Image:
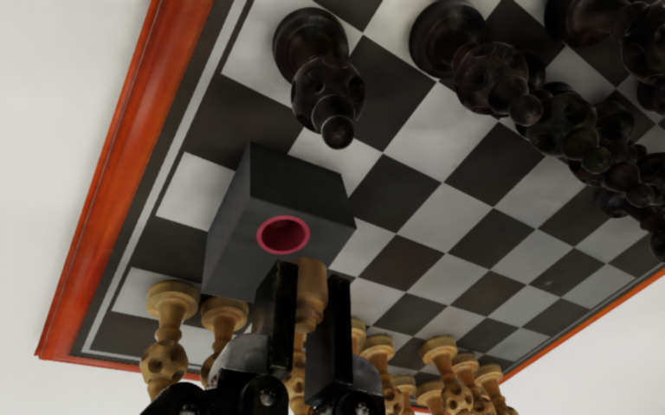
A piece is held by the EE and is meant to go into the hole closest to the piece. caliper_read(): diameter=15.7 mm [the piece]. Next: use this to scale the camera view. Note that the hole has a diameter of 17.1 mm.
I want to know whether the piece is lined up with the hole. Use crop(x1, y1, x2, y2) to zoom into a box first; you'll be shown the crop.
crop(230, 210, 400, 380)
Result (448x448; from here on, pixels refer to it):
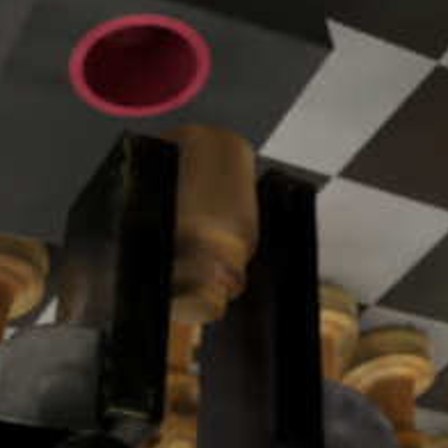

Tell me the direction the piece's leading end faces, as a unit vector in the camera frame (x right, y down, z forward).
[-0.01, -0.73, 0.68]

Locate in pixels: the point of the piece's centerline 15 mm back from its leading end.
(196, 250)

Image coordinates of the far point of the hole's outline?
(145, 107)

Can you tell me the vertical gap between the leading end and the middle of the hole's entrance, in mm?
17.6

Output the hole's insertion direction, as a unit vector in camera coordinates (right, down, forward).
[-0.15, -0.64, 0.76]

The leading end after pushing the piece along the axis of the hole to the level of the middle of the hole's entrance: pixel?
(188, 64)

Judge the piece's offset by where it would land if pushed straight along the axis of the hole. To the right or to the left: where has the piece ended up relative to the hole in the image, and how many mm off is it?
To the right, 7.1 mm

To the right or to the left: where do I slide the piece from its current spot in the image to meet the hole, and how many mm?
To the left, 7.1 mm

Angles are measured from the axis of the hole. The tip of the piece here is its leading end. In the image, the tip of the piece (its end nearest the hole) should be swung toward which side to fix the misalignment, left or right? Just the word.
left

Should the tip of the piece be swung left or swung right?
It should be swung left.

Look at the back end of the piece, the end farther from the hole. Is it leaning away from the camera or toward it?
Away

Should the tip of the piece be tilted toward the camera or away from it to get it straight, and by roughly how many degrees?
Away from the camera, 7°

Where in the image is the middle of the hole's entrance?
(140, 67)

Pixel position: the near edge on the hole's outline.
(134, 24)

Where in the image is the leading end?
(201, 152)
